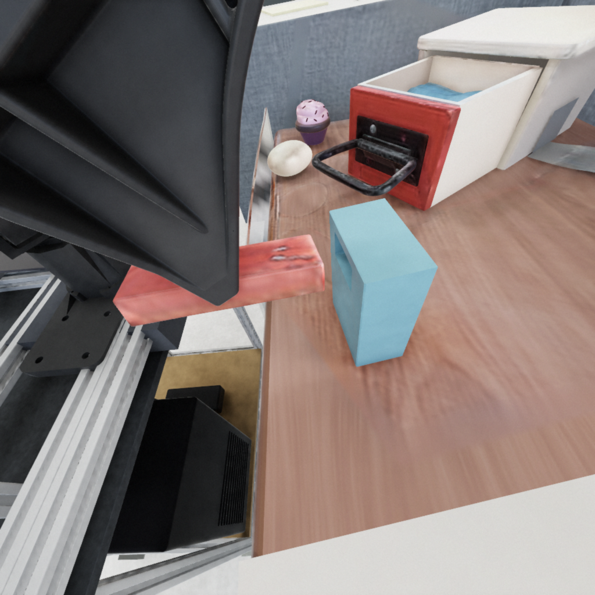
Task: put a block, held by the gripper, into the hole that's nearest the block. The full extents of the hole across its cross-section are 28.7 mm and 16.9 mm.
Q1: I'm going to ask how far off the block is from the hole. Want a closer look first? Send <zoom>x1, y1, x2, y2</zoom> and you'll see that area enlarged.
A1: <zoom>140, 30, 470, 360</zoom>
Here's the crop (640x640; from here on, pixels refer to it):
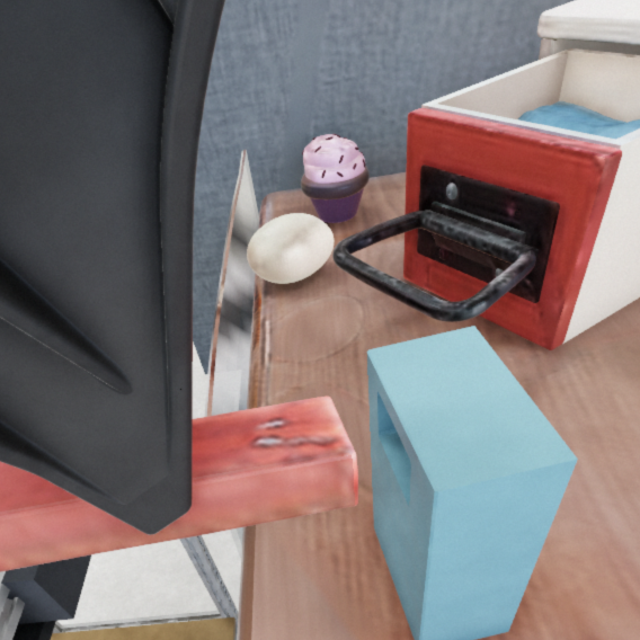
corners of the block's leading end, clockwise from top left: (331, 393), (358, 452), (360, 507), (334, 444)
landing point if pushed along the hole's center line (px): (399, 435)
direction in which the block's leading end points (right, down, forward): [0.98, -0.18, 0.07]
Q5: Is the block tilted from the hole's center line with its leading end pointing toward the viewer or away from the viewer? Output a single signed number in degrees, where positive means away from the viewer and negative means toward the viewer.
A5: 3
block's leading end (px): (345, 448)
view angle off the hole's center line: 78°
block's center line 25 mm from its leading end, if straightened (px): (245, 471)
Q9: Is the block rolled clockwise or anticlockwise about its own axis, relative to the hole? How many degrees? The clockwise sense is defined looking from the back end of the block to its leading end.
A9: 9° anticlockwise
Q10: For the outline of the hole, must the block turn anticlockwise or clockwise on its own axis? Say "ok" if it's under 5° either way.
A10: clockwise
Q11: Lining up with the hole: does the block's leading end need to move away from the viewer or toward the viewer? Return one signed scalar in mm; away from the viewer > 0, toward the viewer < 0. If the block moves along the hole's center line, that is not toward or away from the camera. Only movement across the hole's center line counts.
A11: 10
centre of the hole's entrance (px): (392, 447)
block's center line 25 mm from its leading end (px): (243, 466)
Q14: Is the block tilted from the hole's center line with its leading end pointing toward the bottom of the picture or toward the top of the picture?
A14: down
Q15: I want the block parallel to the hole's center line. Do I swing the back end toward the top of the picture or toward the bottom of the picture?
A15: down
